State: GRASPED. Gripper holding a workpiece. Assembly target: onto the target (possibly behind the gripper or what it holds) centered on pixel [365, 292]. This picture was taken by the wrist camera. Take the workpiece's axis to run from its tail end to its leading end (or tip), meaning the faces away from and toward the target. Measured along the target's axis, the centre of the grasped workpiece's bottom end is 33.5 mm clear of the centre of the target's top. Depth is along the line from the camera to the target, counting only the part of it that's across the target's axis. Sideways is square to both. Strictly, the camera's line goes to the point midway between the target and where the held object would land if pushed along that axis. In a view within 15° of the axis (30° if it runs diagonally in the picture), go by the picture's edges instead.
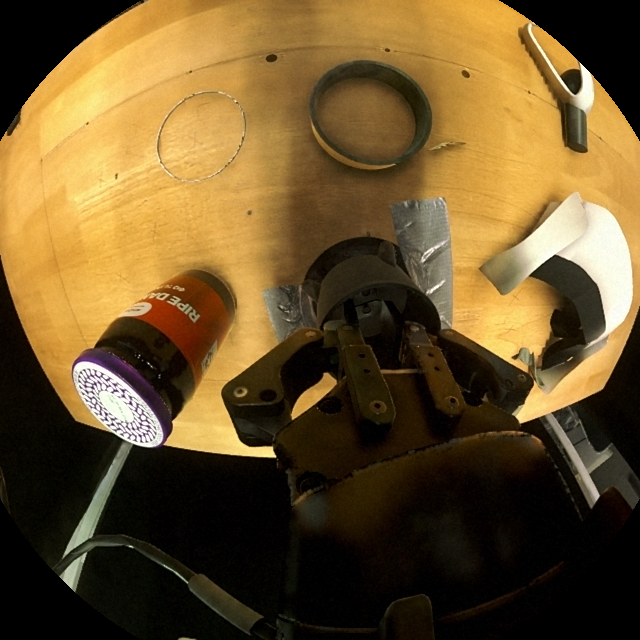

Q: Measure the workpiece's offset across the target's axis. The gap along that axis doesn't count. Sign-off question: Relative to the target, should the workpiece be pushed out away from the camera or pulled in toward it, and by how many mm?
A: Out away from the camera, 3 mm
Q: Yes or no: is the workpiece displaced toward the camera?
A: Yes
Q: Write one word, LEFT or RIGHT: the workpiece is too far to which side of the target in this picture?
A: LEFT
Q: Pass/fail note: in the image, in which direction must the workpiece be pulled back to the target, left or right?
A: Right
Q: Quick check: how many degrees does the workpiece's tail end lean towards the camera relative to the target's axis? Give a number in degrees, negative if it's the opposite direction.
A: -1
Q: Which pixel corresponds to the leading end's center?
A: (366, 308)
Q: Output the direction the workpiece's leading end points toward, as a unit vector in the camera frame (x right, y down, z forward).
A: [0.01, -0.48, 0.88]
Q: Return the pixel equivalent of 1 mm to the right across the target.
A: 1.2
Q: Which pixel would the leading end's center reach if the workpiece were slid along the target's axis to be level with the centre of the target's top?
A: (359, 291)
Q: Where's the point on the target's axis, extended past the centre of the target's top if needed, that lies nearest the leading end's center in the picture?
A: (373, 310)
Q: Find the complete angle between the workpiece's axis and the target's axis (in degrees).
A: 1 degree
